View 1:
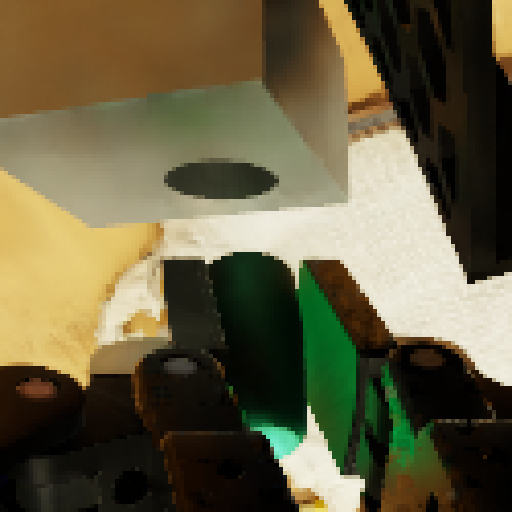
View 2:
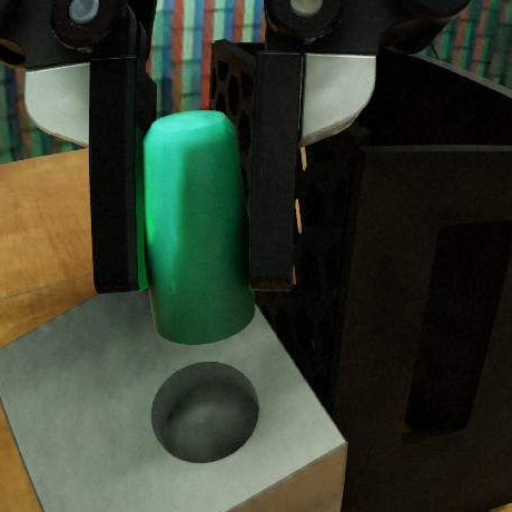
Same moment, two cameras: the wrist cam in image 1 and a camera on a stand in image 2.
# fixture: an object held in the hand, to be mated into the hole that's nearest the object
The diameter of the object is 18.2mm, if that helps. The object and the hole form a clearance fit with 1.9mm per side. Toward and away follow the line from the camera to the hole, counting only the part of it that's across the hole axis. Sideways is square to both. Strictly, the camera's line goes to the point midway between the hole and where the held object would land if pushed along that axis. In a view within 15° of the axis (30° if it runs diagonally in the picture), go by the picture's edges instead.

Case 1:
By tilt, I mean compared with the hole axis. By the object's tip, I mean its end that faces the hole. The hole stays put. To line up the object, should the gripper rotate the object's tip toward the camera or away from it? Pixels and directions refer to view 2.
Rotate the tip 25° away from the camera.
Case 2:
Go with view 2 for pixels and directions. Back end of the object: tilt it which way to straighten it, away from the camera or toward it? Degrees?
Toward the camera, 25°
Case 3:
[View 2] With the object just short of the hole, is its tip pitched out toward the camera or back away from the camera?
Out toward the camera
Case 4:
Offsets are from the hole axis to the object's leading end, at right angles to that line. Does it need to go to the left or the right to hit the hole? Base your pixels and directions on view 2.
left
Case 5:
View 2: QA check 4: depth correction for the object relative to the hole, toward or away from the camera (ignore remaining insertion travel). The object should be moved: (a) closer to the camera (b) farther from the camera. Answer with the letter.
a
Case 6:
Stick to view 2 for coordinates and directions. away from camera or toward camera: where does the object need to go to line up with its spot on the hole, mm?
toward camera, 6.7 mm
